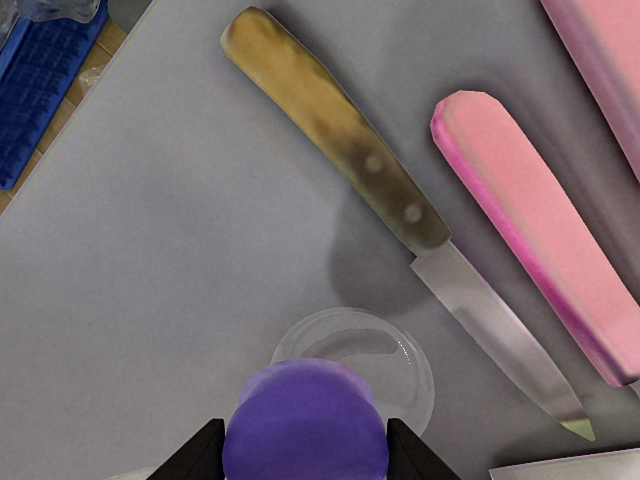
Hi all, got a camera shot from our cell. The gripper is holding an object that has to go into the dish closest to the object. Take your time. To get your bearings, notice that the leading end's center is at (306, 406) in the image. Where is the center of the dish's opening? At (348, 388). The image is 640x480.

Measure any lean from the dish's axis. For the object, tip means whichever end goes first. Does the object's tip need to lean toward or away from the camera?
It needs to lean away from the camera.

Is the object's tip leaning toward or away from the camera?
It's leaning toward the camera.

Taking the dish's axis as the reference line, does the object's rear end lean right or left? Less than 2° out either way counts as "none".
right

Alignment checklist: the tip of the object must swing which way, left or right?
right

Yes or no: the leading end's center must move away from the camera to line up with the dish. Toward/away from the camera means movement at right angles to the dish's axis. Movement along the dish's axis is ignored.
yes

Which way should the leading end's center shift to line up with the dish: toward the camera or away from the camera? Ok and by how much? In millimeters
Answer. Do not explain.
away, 8.6 mm
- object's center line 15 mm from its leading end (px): (305, 457)
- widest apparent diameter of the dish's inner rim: 159 px
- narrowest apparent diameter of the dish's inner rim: 147 px
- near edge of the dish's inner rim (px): (373, 315)
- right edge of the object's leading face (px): (372, 415)
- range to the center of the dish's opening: 16.7 cm
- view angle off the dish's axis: 26°
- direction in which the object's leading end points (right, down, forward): [-0.01, -0.49, 0.87]
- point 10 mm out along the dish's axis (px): (345, 401)
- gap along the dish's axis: 37.6 mm
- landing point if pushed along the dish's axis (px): (328, 356)
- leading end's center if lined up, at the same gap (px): (333, 448)
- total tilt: 25°
